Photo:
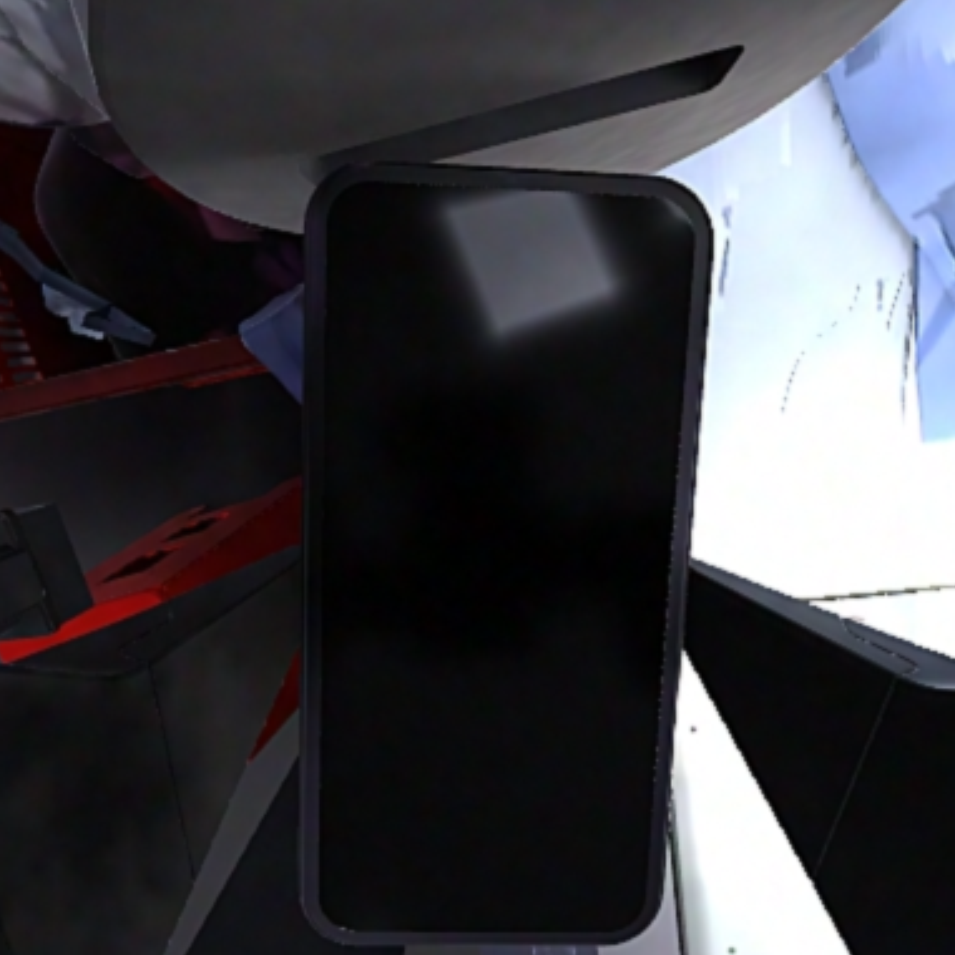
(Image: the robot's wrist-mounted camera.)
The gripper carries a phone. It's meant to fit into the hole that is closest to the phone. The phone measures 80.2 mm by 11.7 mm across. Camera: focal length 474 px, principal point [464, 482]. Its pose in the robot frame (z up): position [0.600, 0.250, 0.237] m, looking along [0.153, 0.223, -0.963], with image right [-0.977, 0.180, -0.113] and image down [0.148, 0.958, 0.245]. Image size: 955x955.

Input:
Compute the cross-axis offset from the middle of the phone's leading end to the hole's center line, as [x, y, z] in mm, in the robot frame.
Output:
[-0.1, 0.0, 0.7]
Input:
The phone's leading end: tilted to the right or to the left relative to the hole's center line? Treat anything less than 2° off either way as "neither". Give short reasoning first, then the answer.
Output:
Leading end at [512, 178]
50 mm back along its center line: [501, 429]
If it were straight, that would be at [547, 424]
The difference has a component of 44.5 px to the left
At about 4.67 px/mm, that's 44.5 / 4.67 = 9.5 mm
Its back end leans asin(9.5 / 50) = 11° that way, so its leading end points to the right
Answer: right
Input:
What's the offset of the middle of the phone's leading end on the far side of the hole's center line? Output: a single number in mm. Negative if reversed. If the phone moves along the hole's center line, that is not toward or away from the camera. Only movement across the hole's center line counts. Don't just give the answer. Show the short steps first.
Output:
Leading end at [512, 178], hole at [505, 126]
Gap along the axis ≈ 9.0 mm
Pushed straight in, it lands at [504, 128]
Its miss has a component of 1.7 px further from the camera
Scale that way ≈ 2.42 px/mm
Offset = 1.7 / 2.42 = 0.7 mm
Answer: +0.7
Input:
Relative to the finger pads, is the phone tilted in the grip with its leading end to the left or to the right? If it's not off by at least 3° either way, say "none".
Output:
none
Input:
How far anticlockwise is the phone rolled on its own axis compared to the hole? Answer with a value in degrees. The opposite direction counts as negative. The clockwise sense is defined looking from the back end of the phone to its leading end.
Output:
-8
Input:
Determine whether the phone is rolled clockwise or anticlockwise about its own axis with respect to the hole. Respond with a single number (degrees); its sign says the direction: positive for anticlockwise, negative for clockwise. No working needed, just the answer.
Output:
-8
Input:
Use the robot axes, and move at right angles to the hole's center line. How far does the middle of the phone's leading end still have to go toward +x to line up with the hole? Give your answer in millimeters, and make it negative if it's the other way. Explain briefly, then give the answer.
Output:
Move to the right ≈ 0.1 mm, along [-1.00, 0.00, 0.04]
Move further from the camera ≈ -0.7 mm, along [-0.04, 0.00, -1.00]
x: 0.1 × -1.0 + -0.7 × -0.04 = -0.1 mm
Answer: -0.1
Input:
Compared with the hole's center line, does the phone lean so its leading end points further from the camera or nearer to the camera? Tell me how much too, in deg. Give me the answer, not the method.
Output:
further, 10°
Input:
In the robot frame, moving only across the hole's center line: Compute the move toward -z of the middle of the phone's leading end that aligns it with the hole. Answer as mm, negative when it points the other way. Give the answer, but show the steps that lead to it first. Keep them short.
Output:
Move to the right ≈ 0.1 mm, along [-1.00, 0.00, 0.04]
Move further from the camera ≈ -0.7 mm, along [-0.04, 0.00, -1.00]
z: 0.1 × 0.04 + -0.7 × -1.0 = 0.7 mm
Answer: -0.7
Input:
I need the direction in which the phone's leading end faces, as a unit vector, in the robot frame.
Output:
[-0.20, -0.97, -0.17]
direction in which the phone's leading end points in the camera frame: [0.04, -1.00, -0.08]
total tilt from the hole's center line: 15°
